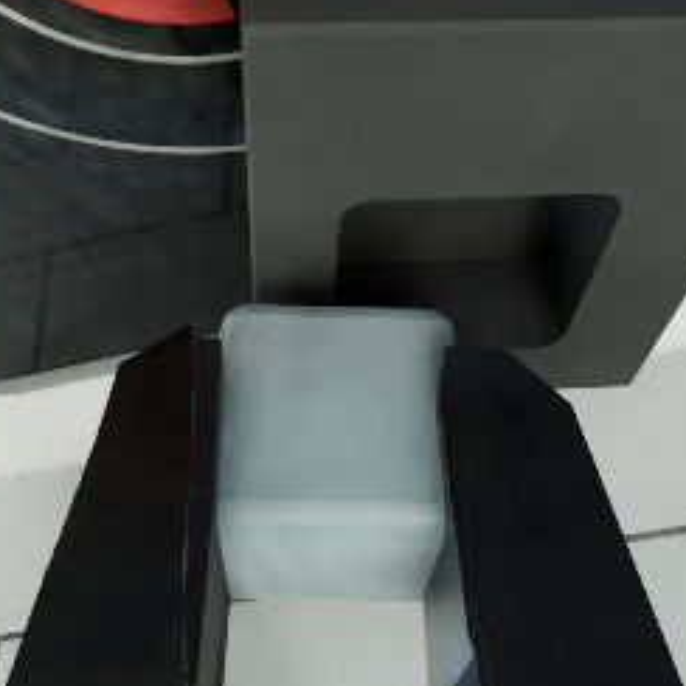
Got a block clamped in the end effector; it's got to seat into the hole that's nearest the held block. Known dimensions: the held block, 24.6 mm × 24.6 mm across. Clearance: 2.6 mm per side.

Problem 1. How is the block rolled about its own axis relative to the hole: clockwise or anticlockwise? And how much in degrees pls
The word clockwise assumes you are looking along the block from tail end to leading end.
0 degrees
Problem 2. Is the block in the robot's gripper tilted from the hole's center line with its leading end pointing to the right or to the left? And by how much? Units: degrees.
5 degrees right
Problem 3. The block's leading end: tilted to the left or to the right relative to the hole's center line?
Right
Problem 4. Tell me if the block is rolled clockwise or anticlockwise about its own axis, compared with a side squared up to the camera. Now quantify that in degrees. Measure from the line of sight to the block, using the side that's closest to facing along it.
2 degrees clockwise
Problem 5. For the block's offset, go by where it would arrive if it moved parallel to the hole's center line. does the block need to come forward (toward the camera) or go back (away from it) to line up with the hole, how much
forward, 3.8 mm
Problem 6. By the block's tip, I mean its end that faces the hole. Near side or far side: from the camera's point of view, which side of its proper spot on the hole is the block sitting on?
Far side
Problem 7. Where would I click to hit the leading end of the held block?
[333, 357]
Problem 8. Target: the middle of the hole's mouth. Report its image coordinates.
[463, 283]
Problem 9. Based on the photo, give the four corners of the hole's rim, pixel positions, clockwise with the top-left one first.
[340, 201], [631, 192], [558, 347], [328, 357]
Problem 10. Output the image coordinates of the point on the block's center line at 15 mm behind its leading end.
[333, 479]
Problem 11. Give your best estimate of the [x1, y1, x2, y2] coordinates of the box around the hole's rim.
[328, 192, 631, 357]
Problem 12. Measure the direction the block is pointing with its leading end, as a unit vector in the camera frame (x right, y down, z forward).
[0.01, -0.81, 0.58]
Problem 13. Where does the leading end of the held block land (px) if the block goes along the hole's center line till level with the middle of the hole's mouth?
[330, 320]
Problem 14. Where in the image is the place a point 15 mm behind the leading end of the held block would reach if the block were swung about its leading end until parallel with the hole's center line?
[344, 478]
